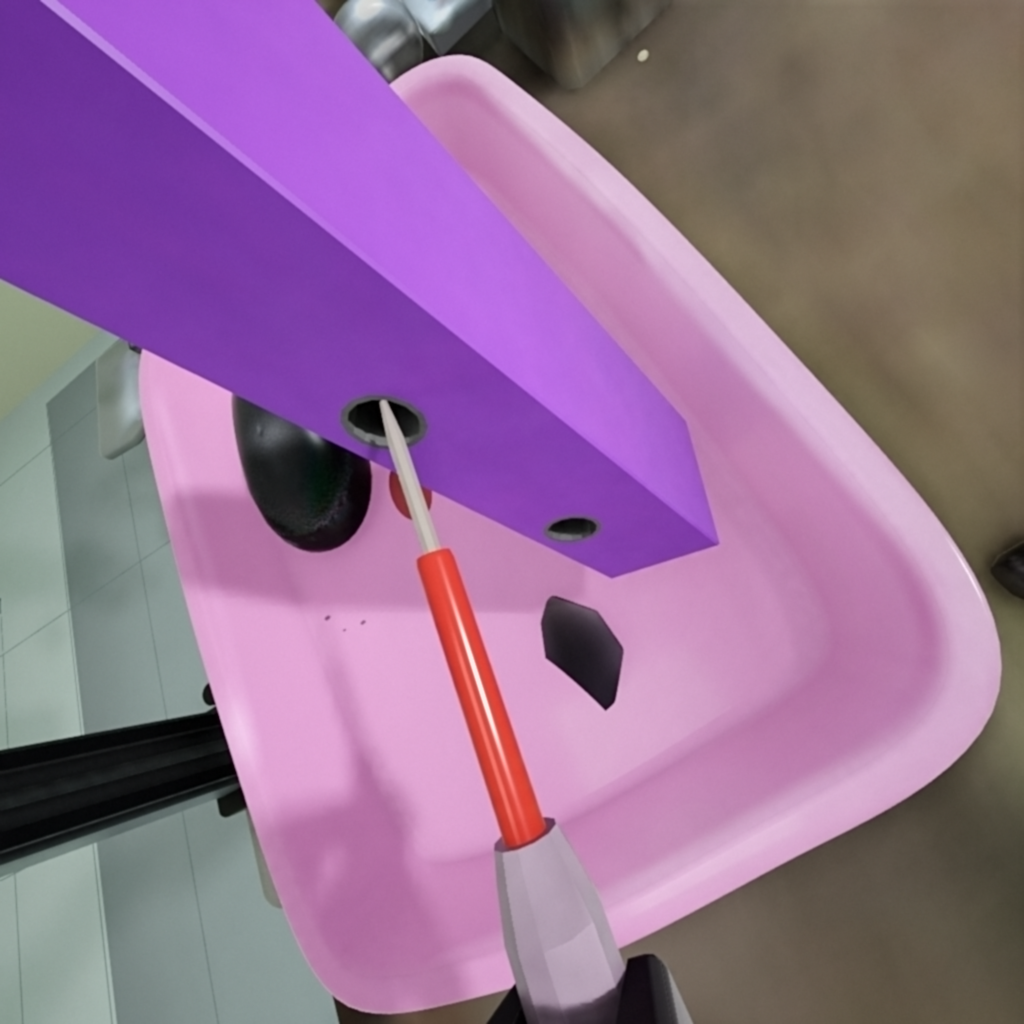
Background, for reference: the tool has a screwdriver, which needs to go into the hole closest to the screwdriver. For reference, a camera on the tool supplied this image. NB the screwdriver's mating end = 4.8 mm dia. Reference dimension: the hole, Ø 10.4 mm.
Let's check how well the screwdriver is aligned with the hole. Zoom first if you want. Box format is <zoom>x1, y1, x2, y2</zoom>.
<zoom>230, 310, 540, 620</zoom>
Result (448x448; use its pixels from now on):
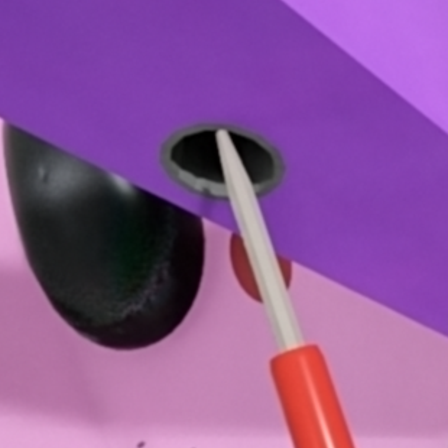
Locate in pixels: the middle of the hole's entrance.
[223, 165]
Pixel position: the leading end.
[221, 133]
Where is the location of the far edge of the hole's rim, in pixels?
[220, 195]
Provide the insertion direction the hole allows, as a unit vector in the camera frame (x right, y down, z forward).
[-0.04, -0.87, 0.49]
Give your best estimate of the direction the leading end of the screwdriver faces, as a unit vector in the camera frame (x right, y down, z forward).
[-0.34, -0.91, 0.25]
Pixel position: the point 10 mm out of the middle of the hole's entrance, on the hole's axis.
[214, 249]
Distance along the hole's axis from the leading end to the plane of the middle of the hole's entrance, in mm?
1.1 mm
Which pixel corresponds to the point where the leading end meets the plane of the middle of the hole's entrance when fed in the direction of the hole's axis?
[222, 124]
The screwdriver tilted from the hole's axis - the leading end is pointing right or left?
Left
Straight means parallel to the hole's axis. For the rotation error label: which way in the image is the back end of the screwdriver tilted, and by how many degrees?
Right, 21°
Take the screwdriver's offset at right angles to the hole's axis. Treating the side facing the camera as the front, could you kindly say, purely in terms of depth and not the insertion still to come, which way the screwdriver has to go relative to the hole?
Toward the back
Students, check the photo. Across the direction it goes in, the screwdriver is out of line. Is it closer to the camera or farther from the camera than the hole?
Closer
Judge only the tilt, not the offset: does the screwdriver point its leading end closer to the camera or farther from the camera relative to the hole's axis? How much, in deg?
8 degrees closer
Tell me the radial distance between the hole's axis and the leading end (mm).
6.0
